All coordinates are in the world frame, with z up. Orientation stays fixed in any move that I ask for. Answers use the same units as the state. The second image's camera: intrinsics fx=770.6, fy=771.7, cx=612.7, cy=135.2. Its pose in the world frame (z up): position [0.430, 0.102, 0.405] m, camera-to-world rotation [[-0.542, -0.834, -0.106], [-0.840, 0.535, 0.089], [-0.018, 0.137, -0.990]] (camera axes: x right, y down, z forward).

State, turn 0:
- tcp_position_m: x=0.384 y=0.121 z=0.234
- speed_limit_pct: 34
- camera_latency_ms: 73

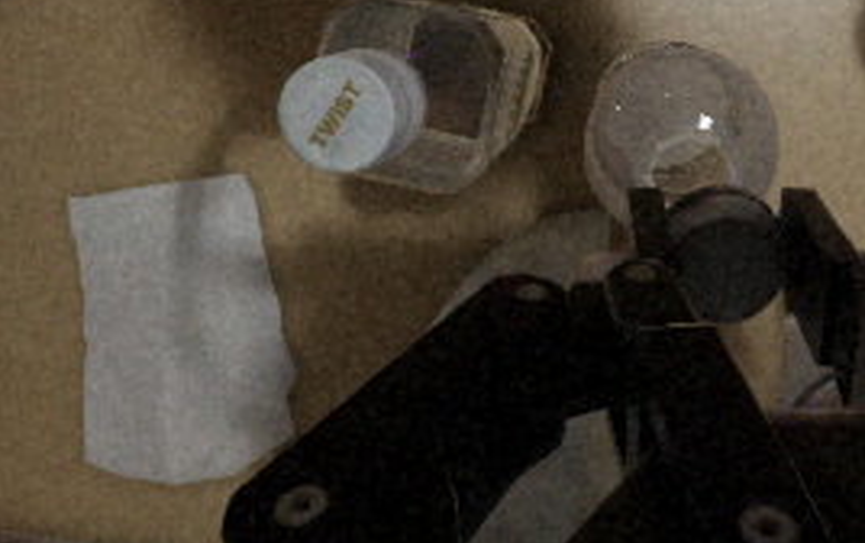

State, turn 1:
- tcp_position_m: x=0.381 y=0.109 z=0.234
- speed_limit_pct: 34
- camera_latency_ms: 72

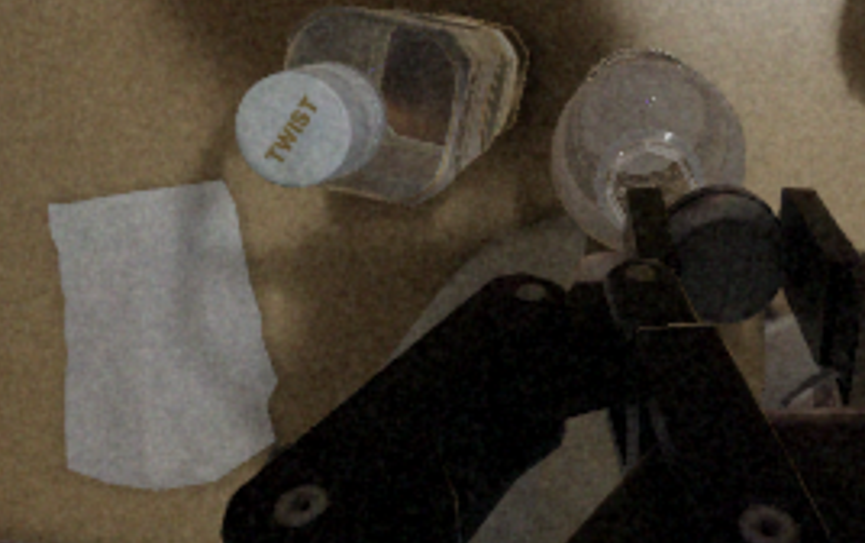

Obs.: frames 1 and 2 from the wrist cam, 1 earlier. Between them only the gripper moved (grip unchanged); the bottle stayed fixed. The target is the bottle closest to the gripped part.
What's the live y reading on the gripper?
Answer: 0.109 m
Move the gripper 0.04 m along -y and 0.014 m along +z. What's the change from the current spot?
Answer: x=0.000 y=-0.040 z=0.014
